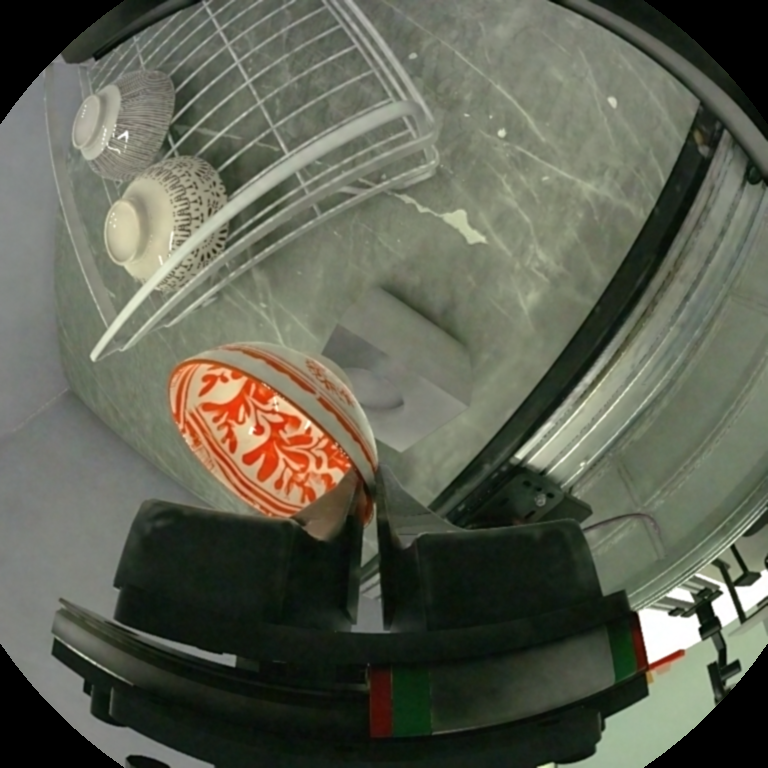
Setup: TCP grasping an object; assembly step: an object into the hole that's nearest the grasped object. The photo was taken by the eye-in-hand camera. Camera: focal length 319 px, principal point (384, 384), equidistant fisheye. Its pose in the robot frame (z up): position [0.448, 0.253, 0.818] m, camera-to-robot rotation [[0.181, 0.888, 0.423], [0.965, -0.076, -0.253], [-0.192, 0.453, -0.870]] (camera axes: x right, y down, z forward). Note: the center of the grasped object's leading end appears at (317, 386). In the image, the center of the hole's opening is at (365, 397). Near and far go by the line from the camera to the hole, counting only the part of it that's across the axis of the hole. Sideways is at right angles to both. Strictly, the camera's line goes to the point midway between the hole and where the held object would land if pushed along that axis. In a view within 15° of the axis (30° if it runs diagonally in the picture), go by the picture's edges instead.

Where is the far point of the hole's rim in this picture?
(353, 415)

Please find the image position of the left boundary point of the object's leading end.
(284, 364)

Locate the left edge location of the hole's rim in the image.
(329, 378)

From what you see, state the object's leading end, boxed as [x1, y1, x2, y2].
[284, 350, 355, 416]

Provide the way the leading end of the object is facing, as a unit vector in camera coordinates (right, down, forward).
[0.32, -0.57, 0.75]

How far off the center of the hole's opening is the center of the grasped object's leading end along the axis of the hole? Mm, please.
20.0 mm

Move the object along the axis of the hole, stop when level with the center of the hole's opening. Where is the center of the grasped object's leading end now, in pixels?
(332, 363)

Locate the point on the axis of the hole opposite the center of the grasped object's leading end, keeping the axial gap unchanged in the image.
(354, 420)

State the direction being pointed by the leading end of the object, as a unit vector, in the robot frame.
[-0.13, 0.16, -0.98]

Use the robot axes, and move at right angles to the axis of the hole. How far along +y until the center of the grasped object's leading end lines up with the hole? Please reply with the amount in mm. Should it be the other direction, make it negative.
14.0

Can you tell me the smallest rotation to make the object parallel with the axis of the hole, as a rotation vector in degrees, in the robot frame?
[2, 10, 1]

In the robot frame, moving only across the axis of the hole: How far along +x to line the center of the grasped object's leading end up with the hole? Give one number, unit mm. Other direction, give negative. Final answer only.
29.3

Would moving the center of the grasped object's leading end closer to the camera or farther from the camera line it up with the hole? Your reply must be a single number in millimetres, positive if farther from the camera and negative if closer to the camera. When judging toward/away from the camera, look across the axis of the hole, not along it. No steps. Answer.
15.1

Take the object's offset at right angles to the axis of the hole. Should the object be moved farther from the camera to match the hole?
Yes

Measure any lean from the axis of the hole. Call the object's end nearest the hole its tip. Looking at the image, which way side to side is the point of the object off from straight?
Right

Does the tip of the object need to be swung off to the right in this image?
No.

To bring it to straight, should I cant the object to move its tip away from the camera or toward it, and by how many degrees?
Tip toward the camera, 9°

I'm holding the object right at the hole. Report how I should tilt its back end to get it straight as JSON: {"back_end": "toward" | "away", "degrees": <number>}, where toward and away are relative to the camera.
{"back_end": "away", "degrees": 9}

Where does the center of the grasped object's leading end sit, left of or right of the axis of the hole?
left
